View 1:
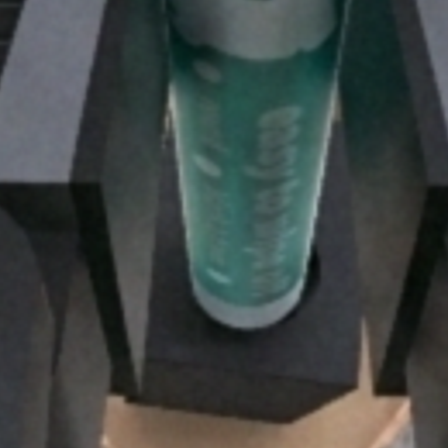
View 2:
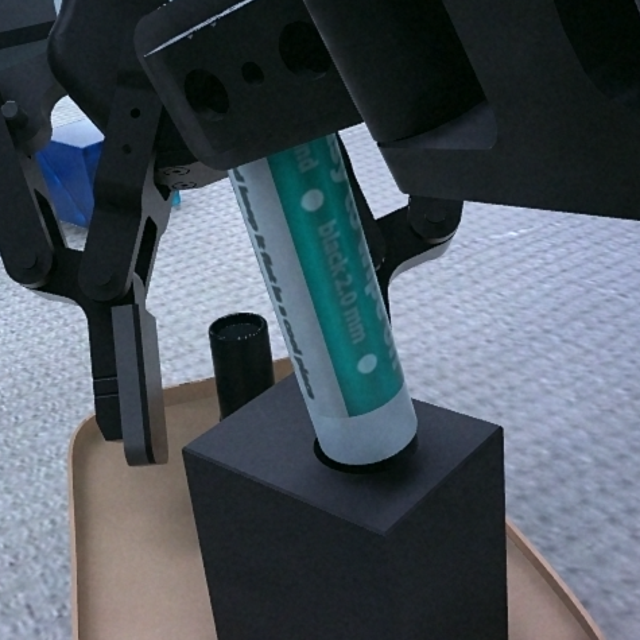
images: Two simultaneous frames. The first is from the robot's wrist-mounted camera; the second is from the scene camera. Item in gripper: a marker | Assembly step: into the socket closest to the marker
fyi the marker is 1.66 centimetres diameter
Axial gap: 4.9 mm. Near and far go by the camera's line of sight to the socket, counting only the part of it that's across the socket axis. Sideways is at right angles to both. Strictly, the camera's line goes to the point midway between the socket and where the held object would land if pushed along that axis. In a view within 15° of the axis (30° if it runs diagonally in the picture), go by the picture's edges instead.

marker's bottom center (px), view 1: (247, 276)
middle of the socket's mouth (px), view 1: (264, 267)
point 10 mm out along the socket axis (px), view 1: (276, 248)
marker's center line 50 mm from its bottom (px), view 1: (253, 89)
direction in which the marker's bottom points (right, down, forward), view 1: [0.00, 0.41, 0.91]
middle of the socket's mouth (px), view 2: (365, 443)
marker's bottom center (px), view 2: (368, 433)
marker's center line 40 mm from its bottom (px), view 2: (303, 224)
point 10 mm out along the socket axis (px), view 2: (360, 394)
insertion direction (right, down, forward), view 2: [0.14, 0.89, 0.43]
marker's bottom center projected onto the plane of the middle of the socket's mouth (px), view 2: (370, 457)
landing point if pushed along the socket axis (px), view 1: (242, 285)

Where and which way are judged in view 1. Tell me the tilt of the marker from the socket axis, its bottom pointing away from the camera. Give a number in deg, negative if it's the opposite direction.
-1

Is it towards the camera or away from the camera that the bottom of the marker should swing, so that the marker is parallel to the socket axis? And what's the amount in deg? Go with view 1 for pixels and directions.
away, 1 degree

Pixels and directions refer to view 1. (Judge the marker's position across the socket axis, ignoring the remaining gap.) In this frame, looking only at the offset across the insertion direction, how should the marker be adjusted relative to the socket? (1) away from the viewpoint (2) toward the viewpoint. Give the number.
1

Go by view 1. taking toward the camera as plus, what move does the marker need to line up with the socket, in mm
-4 mm
